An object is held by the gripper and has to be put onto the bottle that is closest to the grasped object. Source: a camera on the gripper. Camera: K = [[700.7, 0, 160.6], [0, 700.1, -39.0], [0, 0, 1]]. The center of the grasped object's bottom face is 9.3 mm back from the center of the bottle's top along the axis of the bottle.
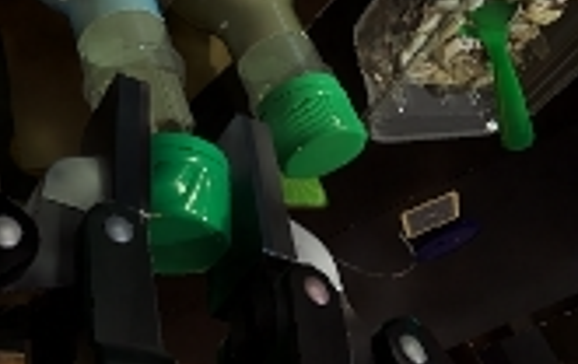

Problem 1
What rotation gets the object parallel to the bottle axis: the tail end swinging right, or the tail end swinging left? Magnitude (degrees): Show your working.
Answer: Leading end at (171, 166)
10 mm back along its center line: (168, 208)
If it were straight, that would be at (184, 208)
The difference has a component of 14.8 px left
At about 4.8 px/mm, that's 14.8 / 4.8 = 3.1 mm
Its tail end leans asin(3.1 / 10) = 18° that way, so its leading end points right
Answer: 18 degrees right

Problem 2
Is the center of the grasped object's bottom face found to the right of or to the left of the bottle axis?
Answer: right

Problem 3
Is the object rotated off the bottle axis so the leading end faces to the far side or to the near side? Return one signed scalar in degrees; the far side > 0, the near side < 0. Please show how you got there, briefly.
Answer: If it were straight, the object would be seen about 64° from end-on
It's seen about 56° from end-on
Its tail end leans 64 - 56 = 8° to the near side, so its leading end points to the far side
Answer: +8

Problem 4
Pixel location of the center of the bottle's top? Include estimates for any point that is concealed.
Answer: (153, 141)

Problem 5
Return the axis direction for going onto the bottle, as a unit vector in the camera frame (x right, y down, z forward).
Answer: [-0.27, -0.69, 0.67]

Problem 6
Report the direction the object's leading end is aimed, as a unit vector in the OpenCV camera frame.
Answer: [0.06, -0.64, 0.76]

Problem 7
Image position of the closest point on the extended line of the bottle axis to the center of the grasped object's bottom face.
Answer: (164, 177)

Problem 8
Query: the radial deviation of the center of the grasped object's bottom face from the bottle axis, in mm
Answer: 4.6
